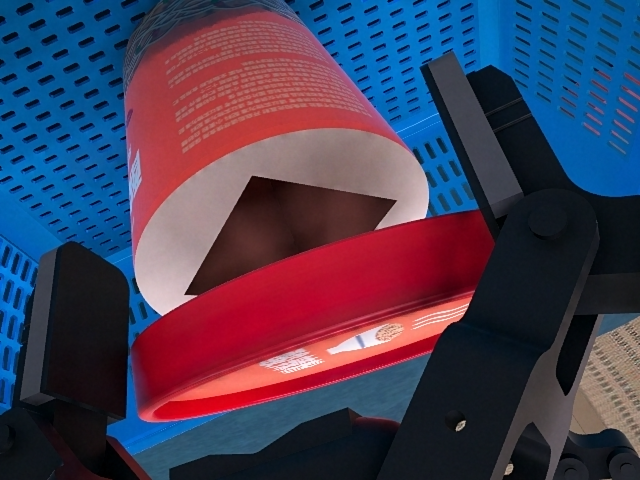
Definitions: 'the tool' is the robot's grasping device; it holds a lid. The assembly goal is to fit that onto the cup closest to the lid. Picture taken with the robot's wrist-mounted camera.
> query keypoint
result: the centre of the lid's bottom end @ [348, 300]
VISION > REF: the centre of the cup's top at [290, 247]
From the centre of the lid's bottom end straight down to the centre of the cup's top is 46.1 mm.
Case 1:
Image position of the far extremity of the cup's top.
[321, 314]
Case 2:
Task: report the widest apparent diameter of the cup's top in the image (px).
308
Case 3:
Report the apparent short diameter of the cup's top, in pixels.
184
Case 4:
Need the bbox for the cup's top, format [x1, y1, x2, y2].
[134, 127, 429, 334]
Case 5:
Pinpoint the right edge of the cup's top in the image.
[429, 189]
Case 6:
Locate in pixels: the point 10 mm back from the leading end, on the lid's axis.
[359, 334]
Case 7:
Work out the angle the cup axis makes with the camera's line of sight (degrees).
54.1
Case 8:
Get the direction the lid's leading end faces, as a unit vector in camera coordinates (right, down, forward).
[-0.28, -0.91, 0.30]
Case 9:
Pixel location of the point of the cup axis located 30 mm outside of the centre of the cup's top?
[317, 315]
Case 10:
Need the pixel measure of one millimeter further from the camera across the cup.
1.6
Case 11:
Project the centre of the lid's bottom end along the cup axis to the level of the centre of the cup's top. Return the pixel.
[296, 184]
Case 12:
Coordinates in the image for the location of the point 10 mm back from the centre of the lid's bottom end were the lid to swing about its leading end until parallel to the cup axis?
[361, 330]
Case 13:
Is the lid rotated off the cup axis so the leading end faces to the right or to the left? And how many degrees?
5.7° right
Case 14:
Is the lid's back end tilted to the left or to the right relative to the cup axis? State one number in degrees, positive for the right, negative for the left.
-5.7
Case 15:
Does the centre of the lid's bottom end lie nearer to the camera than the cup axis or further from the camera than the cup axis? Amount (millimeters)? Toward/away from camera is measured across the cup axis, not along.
31 mm nearer
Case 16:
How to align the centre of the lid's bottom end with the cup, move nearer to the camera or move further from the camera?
Further
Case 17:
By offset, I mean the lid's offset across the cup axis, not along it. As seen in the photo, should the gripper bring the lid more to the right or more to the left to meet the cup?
It should bring it more to the left.
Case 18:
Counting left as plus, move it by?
10 mm
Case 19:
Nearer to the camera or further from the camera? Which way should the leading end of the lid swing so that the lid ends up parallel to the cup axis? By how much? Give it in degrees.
18.4° further
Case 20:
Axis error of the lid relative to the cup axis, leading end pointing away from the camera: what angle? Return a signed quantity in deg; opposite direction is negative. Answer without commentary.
-18.4
